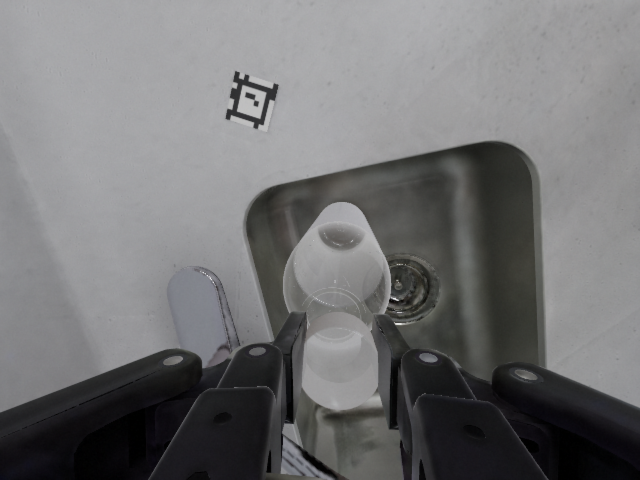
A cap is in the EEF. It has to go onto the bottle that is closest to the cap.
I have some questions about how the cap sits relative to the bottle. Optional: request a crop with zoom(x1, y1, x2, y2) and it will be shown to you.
zoom(230, 250, 400, 420)
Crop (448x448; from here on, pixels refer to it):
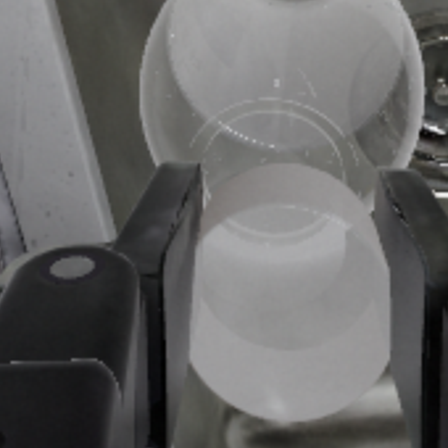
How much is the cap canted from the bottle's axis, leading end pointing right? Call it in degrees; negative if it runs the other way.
-1
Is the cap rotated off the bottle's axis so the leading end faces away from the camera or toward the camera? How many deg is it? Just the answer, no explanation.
away, 12°
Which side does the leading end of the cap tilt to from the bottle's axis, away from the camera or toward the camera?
away
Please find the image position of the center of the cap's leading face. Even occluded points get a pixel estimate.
[285, 257]
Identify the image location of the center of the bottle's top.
[270, 185]
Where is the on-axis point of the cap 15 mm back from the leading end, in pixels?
[285, 304]
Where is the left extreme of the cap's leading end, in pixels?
[191, 248]
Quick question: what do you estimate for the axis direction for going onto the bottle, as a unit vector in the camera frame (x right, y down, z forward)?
[0.09, -0.23, 0.97]
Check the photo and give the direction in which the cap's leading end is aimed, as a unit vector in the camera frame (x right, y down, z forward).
[0.07, -0.03, 1.00]
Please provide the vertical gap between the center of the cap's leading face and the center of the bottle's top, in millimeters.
21.0 mm
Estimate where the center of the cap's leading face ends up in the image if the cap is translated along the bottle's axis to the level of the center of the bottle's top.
[288, 187]
